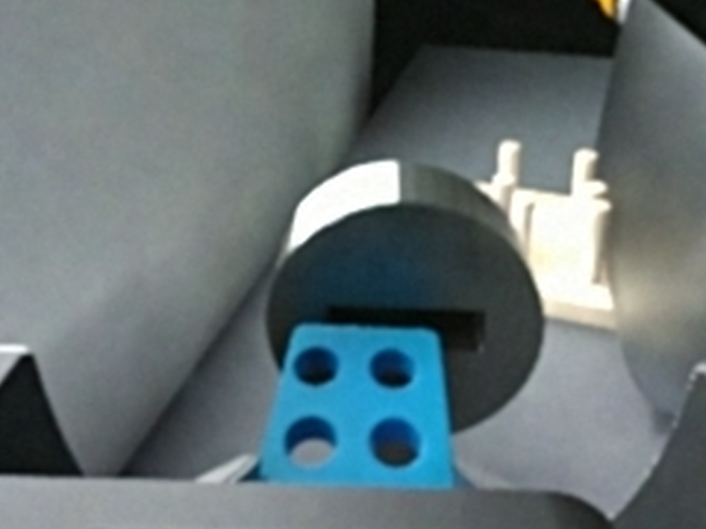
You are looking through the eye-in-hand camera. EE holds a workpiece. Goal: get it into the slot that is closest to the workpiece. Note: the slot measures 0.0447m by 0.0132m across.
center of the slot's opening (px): (403, 329)
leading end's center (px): (365, 337)
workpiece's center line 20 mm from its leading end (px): (362, 402)
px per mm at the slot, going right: 3.6
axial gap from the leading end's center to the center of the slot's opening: 4 mm
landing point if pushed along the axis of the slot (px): (365, 327)
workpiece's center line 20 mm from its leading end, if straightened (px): (362, 391)
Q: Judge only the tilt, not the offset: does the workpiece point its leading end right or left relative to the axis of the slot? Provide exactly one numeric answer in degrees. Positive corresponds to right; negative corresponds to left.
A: +1
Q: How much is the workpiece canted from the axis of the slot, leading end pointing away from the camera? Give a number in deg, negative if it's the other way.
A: -10
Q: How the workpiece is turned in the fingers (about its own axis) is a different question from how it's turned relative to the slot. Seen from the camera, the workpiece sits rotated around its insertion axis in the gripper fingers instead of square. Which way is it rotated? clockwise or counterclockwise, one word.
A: counterclockwise
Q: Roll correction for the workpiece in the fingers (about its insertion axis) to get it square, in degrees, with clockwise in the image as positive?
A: 2°
